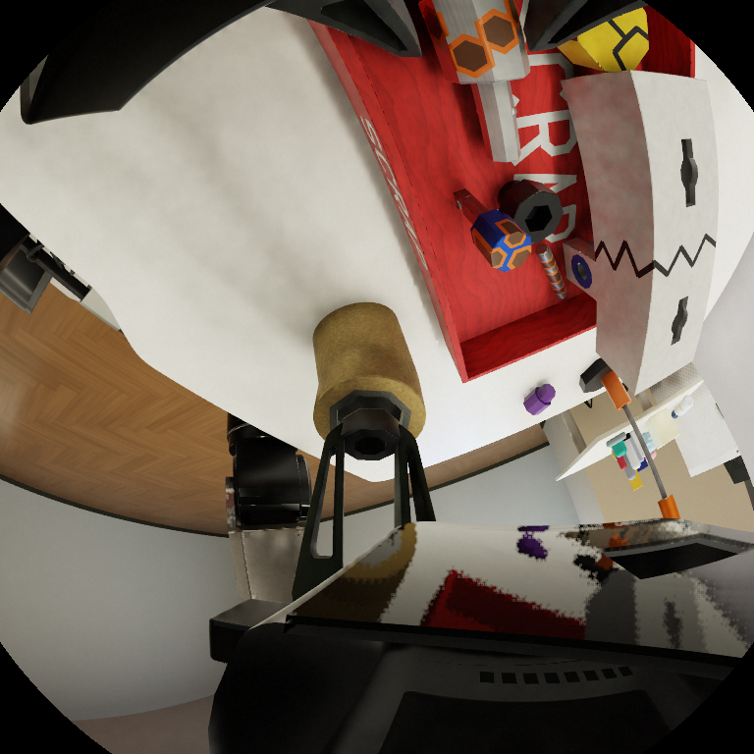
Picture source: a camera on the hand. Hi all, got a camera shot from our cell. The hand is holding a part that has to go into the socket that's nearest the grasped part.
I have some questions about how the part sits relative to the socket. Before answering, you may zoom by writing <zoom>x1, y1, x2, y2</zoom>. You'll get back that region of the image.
<zoom>290, 360, 440, 510</zoom>
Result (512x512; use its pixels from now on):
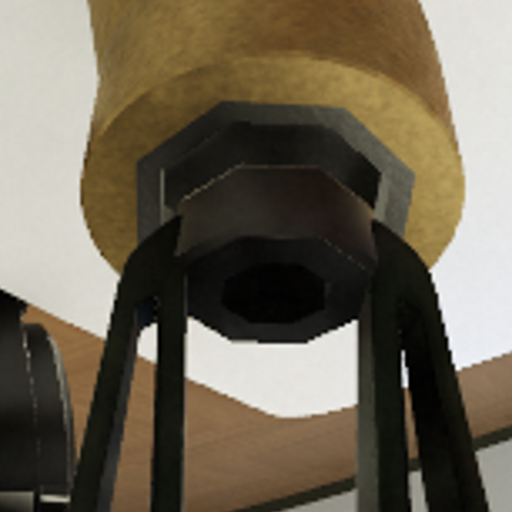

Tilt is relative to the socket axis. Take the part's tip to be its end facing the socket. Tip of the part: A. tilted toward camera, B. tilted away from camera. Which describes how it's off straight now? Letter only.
A

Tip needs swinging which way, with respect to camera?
Away from the camera.

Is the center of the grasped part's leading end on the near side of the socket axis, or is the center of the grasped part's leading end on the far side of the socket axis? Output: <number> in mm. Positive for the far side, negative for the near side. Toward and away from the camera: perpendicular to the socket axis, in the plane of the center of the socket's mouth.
-2.0

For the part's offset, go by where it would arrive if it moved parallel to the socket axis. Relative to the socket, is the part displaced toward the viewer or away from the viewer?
Toward the viewer

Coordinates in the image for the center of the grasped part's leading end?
[273, 224]

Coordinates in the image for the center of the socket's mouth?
[273, 210]

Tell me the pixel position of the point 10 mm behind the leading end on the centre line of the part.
[274, 288]

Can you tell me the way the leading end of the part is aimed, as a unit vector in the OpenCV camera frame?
[-0.03, -0.68, 0.73]

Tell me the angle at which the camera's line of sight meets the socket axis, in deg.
44 degrees

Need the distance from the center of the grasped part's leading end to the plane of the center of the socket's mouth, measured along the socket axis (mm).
4.4 mm

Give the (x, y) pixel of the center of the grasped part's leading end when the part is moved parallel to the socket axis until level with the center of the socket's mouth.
[273, 200]

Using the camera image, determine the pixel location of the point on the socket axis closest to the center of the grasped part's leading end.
[273, 234]

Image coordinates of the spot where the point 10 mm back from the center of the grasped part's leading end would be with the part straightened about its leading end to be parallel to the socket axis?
[274, 282]
